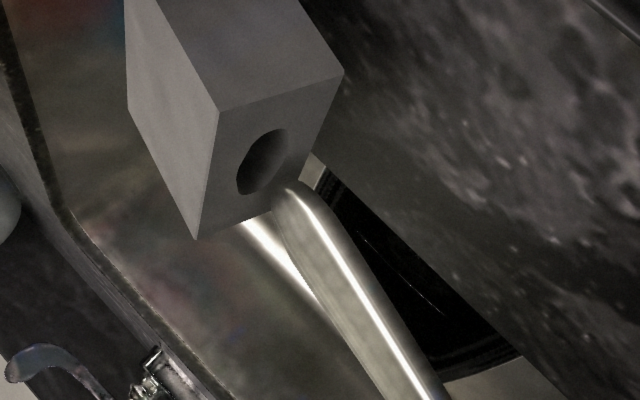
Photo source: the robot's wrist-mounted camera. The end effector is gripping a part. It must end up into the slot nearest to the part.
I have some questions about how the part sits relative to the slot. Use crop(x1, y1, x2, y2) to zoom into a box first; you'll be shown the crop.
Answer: crop(130, 50, 470, 390)
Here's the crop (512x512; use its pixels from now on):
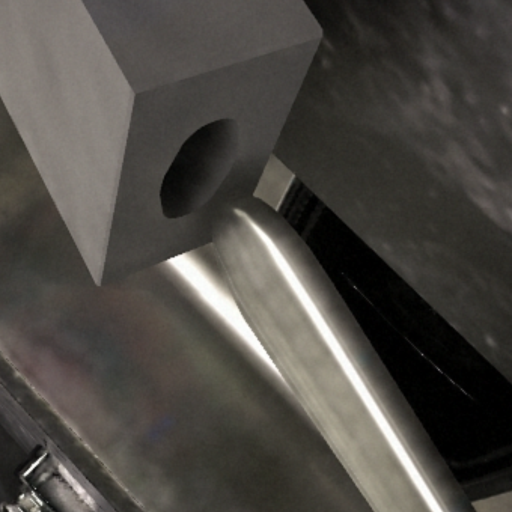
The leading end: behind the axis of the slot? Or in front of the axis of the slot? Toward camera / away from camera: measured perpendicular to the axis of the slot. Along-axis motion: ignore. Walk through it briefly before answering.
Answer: Leading end at (221, 203), slot at (199, 172)
Gap along the axis ≈ 1.7 mm
Pushed straight in, it lands at (215, 193)
Its miss has a component of 26.2 px away from the viewer
Scale that way ≈ 3.02 px/mm
Offset = 26.2 / 3.02 = 8.7 mm
Answer: Behind
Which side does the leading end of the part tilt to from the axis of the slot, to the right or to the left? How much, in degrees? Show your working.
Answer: Leading end at (221, 203)
30 mm back along its center line: (348, 396)
If it were straight, that would be at (336, 403)
The difference has a component of 13.8 px to the right
At about 8.2 px/mm, that's 13.8 / 8.2 = 1.7 mm
Its back end leans asin(1.7 / 30) = 3° that way, so its leading end points to the left
Answer: 3° left
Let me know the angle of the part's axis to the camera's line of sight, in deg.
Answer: 71
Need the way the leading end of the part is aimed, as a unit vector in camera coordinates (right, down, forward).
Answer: [-0.54, -0.80, 0.27]
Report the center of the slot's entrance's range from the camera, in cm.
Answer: 11.2 cm
